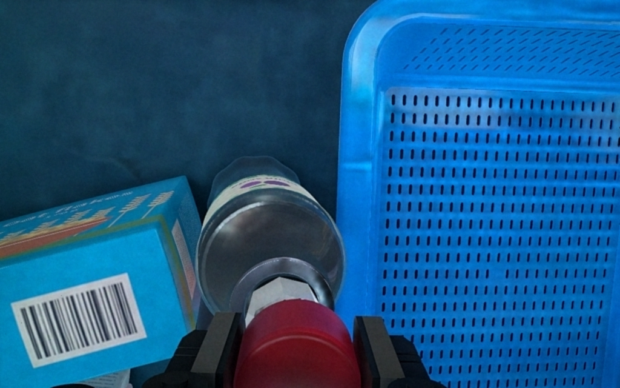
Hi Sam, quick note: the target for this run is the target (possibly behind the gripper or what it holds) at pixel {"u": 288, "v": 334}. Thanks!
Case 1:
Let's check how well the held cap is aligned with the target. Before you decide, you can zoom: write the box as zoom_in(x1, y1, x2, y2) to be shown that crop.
zoom_in(230, 228, 390, 388)
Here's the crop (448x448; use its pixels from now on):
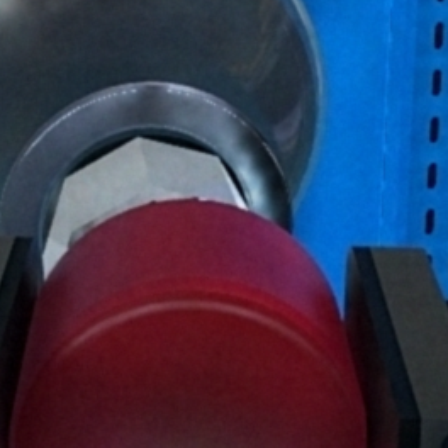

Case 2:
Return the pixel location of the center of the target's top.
[164, 298]

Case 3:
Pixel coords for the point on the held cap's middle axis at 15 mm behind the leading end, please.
[188, 425]

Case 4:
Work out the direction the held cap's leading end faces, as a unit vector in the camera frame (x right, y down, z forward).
[-0.03, -0.16, 0.99]

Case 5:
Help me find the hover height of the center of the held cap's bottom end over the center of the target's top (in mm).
17.5 mm

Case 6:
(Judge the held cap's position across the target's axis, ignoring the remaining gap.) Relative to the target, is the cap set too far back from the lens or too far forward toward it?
Too far forward toward the lens, 1.8 mm.

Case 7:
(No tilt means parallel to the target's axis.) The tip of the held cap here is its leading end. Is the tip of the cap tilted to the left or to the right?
The tip is tilted to the right.

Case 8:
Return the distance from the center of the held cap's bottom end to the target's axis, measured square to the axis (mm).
2.0 mm
